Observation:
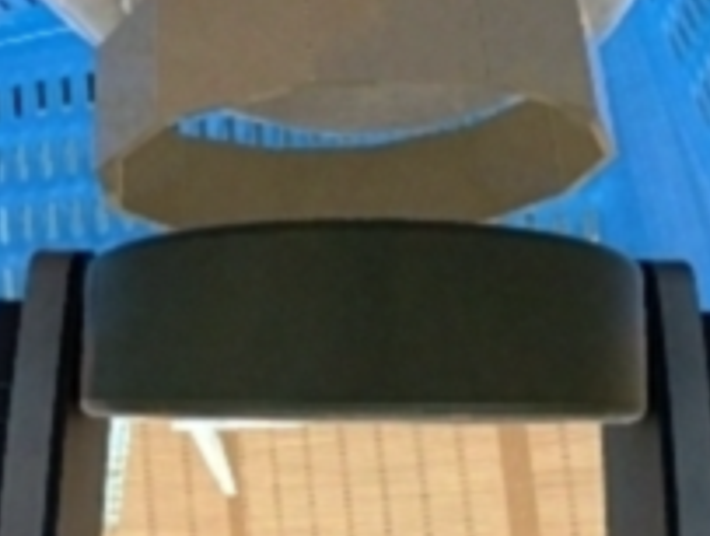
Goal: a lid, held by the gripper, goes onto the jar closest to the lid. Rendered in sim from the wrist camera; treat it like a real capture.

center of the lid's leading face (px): (364, 275)
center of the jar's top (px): (358, 181)
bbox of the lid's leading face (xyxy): [87, 213, 641, 309]
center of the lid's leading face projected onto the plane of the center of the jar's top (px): (358, 202)
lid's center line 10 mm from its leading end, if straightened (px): (370, 358)
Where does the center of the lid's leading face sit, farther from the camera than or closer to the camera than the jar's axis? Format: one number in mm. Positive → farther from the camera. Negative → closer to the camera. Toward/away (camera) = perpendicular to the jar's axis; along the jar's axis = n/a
+8
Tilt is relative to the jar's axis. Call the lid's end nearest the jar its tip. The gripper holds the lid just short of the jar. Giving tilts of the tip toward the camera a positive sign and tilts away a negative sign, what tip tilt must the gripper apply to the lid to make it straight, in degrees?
-2°
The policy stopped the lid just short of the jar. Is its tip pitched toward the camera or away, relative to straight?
Its tip is pitched toward the camera.
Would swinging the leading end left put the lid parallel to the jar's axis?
yes
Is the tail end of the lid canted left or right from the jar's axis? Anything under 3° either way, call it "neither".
left
